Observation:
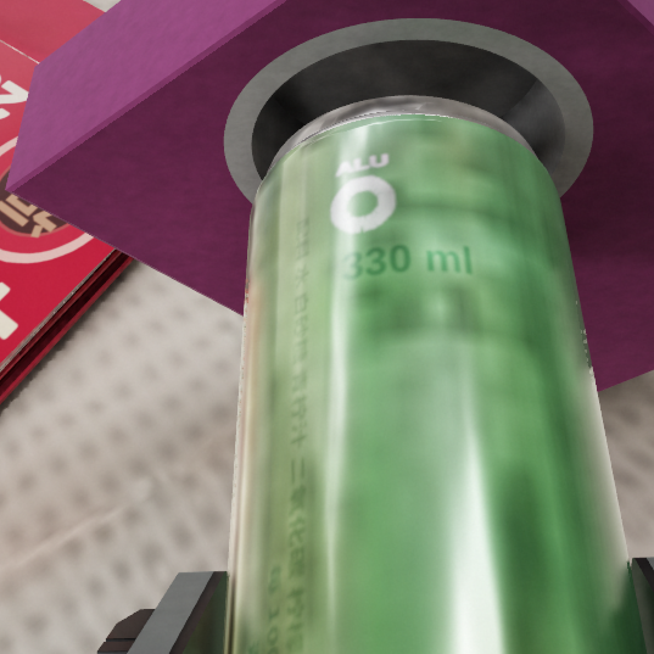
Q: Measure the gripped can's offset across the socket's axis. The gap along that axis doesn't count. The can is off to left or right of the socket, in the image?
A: Left
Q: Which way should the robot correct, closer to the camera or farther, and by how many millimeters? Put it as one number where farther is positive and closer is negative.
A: -3.8 mm
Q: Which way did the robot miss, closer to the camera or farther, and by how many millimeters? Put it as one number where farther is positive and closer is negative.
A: +3.8 mm
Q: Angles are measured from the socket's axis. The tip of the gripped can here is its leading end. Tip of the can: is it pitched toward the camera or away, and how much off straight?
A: Away, 3°
